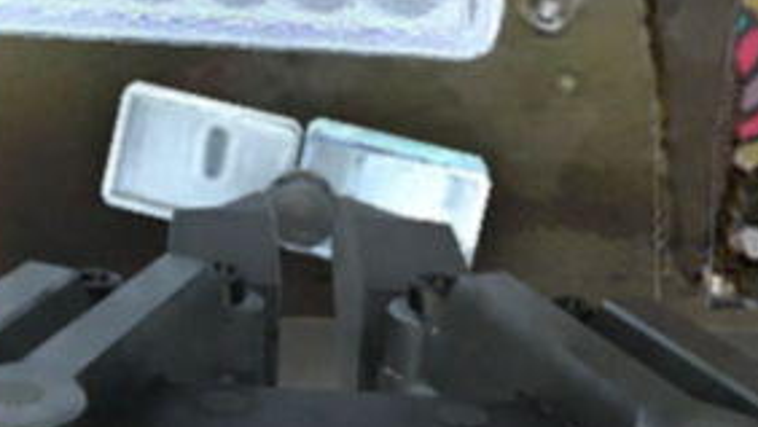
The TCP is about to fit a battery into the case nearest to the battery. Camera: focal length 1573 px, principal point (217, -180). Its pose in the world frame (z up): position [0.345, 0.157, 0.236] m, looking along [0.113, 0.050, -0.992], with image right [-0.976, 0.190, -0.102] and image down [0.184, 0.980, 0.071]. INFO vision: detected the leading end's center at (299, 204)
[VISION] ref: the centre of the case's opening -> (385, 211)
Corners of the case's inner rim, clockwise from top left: (314, 140), (481, 181), (457, 282), (291, 240)
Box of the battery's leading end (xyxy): [259, 165, 339, 243]
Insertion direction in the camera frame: [0.10, -0.07, 0.99]
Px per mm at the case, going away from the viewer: 6.7
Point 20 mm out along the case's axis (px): (386, 259)
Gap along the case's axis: 3.5 mm
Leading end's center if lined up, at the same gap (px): (386, 219)
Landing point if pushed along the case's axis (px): (300, 197)
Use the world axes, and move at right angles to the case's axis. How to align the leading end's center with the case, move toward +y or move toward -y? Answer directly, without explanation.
+y
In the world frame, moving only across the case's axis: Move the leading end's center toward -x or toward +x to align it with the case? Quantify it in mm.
-x, 11.8 mm
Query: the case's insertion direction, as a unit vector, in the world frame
[0.00, 0.00, -1.00]
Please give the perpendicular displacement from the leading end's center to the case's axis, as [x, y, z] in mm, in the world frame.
[-11.8, 4.1, 0.0]
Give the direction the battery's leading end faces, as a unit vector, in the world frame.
[0.08, -0.03, -1.00]
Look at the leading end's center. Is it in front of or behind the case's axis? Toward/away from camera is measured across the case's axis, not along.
In front
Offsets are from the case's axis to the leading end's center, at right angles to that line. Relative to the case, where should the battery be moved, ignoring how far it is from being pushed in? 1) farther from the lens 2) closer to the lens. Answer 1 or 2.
1
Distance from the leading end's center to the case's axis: 12.5 mm
